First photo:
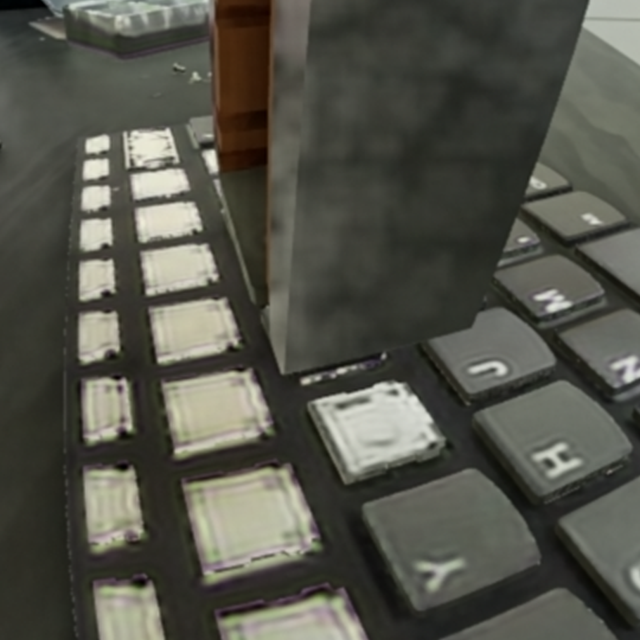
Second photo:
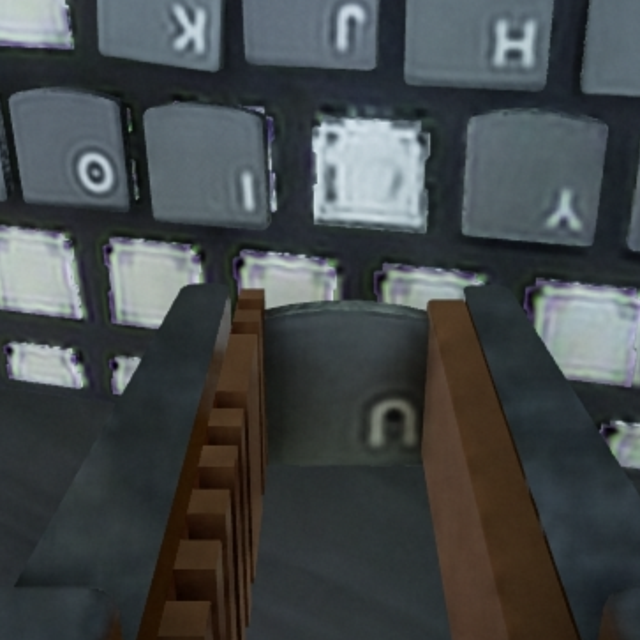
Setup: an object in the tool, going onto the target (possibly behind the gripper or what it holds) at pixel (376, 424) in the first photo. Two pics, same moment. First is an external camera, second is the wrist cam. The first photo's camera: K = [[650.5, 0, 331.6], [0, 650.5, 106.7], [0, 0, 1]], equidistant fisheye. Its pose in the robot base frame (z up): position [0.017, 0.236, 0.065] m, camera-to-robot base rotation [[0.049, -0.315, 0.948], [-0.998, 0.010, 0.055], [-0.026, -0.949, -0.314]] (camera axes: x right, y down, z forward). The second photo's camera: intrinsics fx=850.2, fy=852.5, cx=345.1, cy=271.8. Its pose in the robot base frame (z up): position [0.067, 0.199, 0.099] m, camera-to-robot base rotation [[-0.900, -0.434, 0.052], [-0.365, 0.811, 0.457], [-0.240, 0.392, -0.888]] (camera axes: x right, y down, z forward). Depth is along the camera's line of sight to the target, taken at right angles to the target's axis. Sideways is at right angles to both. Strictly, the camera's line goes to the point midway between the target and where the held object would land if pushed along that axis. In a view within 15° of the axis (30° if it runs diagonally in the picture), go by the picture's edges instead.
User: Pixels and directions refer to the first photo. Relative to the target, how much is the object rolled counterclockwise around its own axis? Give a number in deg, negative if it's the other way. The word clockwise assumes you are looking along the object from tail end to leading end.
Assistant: -1
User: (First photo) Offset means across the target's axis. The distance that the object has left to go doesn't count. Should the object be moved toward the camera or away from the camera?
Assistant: away from the camera
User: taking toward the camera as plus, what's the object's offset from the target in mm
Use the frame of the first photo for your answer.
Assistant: +8 mm
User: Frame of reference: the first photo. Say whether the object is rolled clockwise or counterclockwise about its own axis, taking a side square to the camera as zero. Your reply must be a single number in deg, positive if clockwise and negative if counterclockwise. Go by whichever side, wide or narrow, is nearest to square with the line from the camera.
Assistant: -19
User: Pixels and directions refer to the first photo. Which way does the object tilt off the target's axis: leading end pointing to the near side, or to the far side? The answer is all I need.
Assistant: Far side
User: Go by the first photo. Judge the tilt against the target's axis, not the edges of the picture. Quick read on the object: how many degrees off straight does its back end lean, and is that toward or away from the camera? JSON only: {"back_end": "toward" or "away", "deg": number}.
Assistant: {"back_end": "toward", "deg": 14}
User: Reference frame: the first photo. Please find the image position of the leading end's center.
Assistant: (319, 225)
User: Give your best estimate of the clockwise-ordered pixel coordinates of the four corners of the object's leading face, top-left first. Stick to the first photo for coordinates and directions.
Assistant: (217, 184), (370, 160), (435, 268), (253, 307)
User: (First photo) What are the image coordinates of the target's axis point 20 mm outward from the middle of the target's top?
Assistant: (377, 295)
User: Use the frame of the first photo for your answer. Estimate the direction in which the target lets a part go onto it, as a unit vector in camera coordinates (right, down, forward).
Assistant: [0.03, 0.95, 0.31]
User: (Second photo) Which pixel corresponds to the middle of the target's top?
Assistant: (369, 176)
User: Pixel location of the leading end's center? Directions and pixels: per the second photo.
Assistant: (345, 379)
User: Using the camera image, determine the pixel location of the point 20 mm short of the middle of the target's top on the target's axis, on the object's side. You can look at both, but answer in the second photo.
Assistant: (325, 236)
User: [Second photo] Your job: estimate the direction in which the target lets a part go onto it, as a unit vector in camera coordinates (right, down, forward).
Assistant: [0.24, -0.39, 0.89]
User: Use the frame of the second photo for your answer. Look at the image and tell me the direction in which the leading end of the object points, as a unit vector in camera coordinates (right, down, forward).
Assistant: [-0.02, -0.41, 0.91]
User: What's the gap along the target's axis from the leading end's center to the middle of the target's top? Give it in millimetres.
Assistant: 33 mm
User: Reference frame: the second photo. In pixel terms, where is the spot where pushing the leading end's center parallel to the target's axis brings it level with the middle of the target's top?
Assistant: (410, 241)
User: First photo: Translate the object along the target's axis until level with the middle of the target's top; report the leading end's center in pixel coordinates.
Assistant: (330, 470)
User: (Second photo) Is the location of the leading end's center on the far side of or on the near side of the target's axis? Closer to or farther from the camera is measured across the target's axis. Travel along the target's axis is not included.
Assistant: Far side
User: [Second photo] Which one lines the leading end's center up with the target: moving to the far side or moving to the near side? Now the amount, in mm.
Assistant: Near side, 5 mm
